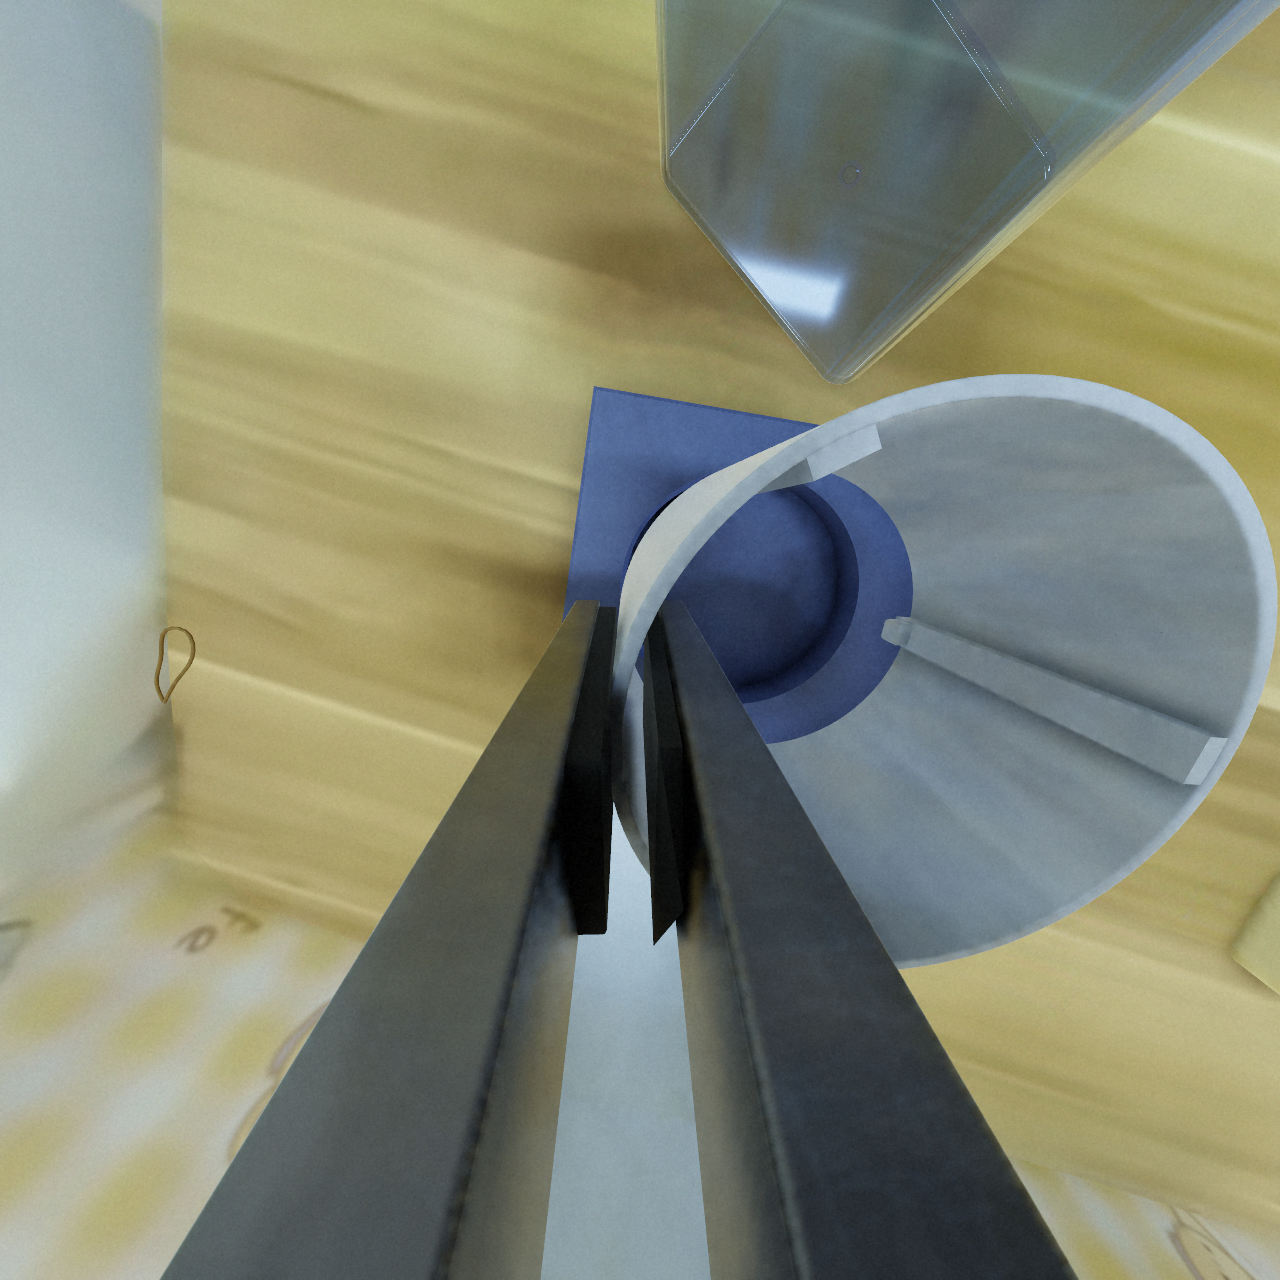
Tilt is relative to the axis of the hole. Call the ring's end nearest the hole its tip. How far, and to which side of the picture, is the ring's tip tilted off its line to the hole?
6° to the left
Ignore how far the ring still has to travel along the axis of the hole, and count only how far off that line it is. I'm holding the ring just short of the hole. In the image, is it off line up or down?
down
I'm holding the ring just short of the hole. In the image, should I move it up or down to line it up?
up
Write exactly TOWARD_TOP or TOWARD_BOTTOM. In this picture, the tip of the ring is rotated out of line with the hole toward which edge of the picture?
TOWARD_TOP
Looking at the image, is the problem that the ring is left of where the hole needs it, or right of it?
It's right of it.
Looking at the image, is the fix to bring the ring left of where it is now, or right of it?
The fix is to bring it left.
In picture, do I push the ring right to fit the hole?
No
